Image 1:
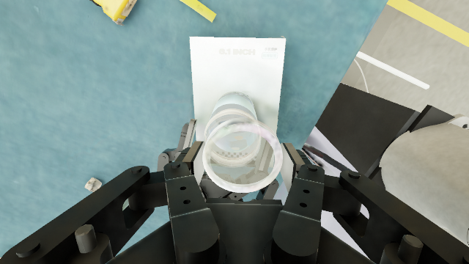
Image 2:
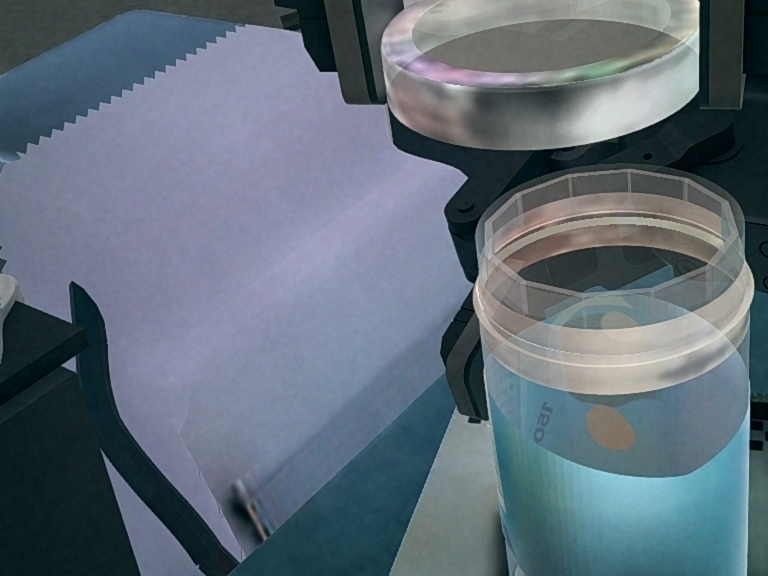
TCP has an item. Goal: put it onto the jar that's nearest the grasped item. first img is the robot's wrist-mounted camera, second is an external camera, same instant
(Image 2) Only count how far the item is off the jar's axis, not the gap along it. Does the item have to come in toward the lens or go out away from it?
out
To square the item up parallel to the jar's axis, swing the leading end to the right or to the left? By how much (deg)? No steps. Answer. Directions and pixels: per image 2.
0°
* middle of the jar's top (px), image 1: [232, 142]
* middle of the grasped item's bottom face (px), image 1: [242, 153]
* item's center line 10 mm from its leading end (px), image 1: [242, 160]
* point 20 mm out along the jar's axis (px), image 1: [231, 153]
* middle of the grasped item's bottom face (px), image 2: [543, 78]
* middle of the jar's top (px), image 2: [607, 229]
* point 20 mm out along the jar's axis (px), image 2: [602, 136]
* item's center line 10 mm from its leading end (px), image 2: [539, 25]
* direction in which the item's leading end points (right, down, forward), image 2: [0.13, 0.84, 0.53]
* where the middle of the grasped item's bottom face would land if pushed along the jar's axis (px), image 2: [556, 251]
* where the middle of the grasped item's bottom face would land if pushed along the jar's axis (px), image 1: [241, 134]
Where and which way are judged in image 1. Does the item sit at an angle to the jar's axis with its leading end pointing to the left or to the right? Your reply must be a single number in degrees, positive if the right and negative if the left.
0
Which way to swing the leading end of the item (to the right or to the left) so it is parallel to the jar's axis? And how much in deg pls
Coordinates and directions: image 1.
0°
